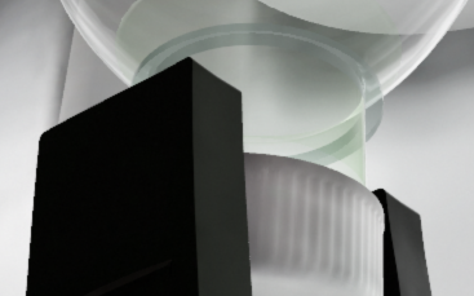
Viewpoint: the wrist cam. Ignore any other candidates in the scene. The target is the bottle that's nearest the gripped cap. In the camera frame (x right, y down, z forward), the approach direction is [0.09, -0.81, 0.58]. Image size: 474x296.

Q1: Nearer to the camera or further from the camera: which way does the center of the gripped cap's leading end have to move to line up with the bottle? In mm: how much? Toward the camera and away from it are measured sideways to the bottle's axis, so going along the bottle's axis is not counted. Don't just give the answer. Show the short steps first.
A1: Leading end at [250, 214], bottle at [254, 112]
Gap along the axis ≈ 12.5 mm
Pushed straight on, it lands at [254, 114]
Its miss has a component of 2.1 px further from the camera
Scale that way ≈ 5.09 px/mm
Offset = 2.1 / 5.09 = 0.4 mm
Answer: Nearer, 0.4 mm
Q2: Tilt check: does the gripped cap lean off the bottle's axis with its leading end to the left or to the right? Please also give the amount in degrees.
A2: Right, 1°
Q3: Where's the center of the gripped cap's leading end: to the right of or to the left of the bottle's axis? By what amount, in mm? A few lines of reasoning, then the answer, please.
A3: Leading end at [250, 214], bottle at [254, 112]
Gap along the axis ≈ 12.5 mm
Pushed straight on, it lands at [254, 114]
Its miss has a component of 0.3 px to the left
Scale that way ≈ 9.09 px/mm
Offset = 0.3 / 9.09 = 0.0 mm
Answer: 0.0 mm
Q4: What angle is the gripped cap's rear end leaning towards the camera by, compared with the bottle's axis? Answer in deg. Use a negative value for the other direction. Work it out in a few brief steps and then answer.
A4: If it were straight, the gripped cap would be seen about 61° from end-on
It's seen about 65° from end-on
Its rear end leans 65 - 61 = 4° further from the camera, so its leading end points nearer to the camera
Answer: -4
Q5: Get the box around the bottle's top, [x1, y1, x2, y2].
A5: [128, 34, 381, 177]
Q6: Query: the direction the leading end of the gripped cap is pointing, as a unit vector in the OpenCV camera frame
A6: [0.10, -0.85, 0.52]
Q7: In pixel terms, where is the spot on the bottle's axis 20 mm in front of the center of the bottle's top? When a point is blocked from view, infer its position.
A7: [247, 278]
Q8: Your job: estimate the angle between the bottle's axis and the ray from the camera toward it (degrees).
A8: 56°
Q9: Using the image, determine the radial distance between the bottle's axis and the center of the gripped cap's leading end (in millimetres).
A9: 0.4 mm
